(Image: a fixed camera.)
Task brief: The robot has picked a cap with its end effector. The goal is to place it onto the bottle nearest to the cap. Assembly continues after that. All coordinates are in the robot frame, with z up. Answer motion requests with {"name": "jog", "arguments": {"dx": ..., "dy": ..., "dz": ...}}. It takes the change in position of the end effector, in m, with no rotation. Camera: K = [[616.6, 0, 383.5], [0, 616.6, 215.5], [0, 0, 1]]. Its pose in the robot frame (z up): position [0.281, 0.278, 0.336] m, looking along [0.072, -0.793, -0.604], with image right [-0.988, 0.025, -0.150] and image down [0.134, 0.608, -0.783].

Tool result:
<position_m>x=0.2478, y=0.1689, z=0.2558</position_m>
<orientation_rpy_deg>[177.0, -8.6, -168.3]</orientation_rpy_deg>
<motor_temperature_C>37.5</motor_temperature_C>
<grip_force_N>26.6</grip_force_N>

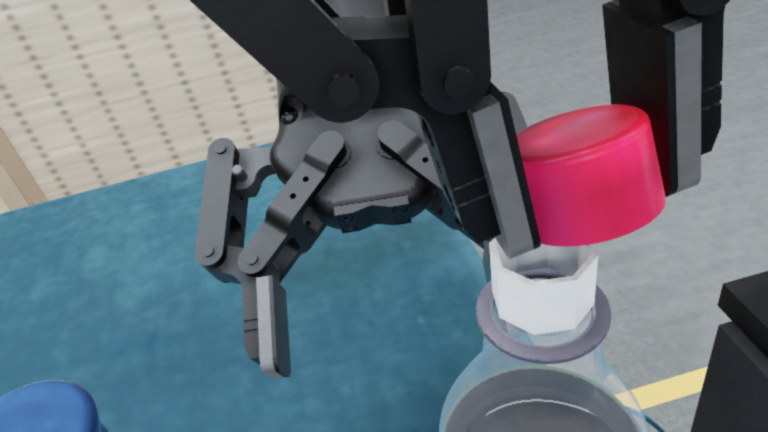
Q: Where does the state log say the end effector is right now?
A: x=0.2478, y=0.1689, z=0.2558

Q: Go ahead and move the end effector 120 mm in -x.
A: {"name": "jog", "arguments": {"dx": -0.1200, "dy": 0.0000, "dz": 0.0000}}

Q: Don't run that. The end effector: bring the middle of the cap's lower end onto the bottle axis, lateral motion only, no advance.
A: {"name": "jog", "arguments": {"dx": 0.0098, "dy": -0.0025, "dz": 0.0000}}
